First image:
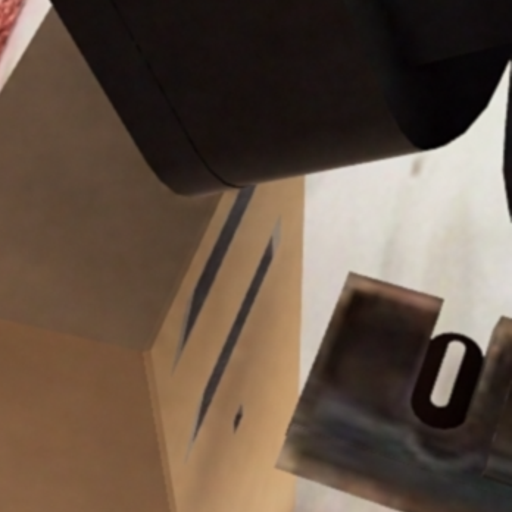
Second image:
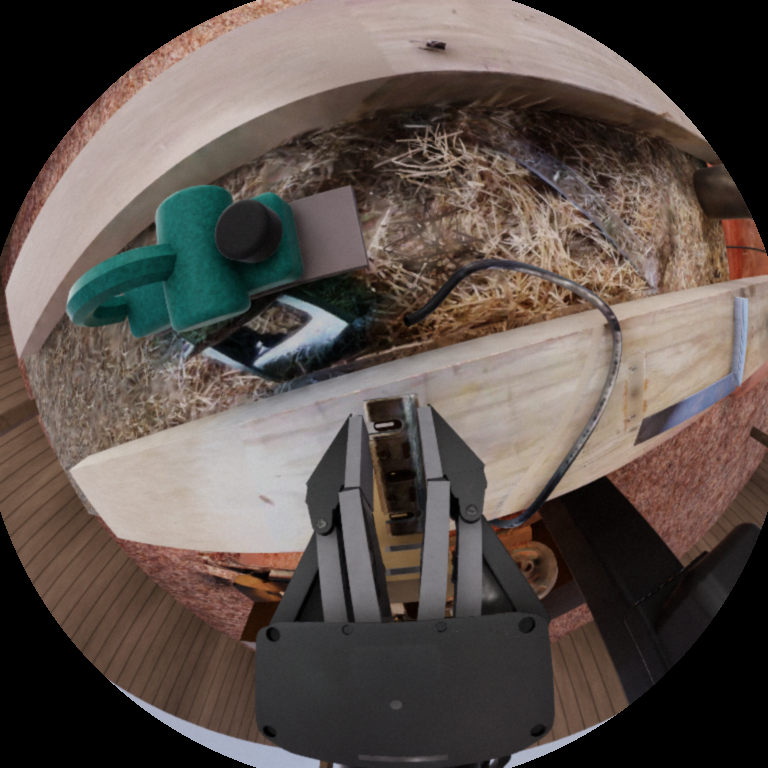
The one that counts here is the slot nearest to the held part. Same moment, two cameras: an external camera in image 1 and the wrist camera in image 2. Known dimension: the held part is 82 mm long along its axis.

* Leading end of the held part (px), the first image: [312, 366]
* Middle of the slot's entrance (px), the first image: [233, 336]
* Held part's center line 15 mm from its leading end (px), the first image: [447, 410]
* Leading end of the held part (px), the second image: [411, 533]
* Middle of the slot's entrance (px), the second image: [413, 546]
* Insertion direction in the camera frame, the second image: [0.15, 0.94, 0.30]
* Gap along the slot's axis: 9 mm
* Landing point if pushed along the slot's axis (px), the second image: [412, 543]
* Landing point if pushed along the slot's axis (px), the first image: [235, 348]
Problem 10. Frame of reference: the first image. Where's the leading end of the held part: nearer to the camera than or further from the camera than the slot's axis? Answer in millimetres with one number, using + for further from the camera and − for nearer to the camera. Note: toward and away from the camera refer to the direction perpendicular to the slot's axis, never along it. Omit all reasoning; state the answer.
+3
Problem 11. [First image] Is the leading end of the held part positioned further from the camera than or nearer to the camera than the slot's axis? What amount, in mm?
3 mm further
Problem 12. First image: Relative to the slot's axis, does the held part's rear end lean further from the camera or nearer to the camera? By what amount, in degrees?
8.2 degrees further
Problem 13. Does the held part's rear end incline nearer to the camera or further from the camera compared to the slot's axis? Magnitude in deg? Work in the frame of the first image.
8.2 degrees further
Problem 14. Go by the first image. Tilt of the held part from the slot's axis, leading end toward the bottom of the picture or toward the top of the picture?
Up
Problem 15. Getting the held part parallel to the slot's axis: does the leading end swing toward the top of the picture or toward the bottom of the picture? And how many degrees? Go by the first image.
5.7 degrees down
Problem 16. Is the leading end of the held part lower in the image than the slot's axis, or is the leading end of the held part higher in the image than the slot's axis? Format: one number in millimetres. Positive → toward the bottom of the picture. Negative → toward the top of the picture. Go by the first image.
+1
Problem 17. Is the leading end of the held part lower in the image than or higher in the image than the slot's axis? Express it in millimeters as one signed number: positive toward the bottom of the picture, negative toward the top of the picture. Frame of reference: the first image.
+1
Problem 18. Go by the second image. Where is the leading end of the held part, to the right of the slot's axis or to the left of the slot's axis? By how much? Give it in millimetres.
0 mm
